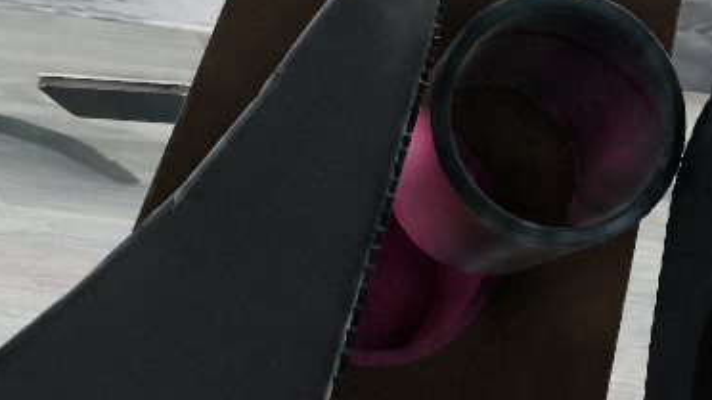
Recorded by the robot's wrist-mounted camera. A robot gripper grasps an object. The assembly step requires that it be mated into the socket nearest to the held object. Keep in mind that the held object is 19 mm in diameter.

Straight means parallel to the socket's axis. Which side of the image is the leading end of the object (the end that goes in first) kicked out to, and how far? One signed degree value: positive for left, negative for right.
-8°
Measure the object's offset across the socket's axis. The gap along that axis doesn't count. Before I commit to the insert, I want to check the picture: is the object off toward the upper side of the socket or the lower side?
It's off toward the upper side in the picture.
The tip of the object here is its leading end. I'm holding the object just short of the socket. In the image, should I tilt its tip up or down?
Down
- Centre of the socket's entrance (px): [374, 225]
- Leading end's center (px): [488, 170]
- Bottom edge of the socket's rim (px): [366, 350]
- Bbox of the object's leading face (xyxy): [384, 70, 587, 275]
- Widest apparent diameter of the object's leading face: 208 px
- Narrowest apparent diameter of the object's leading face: 199 px
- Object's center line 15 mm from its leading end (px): [530, 138]
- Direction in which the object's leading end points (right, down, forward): [-0.27, 0.24, 0.93]
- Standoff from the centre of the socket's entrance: 5 mm
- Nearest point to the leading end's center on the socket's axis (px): [388, 212]
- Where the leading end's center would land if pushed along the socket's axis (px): [470, 184]
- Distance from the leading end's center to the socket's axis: 10 mm
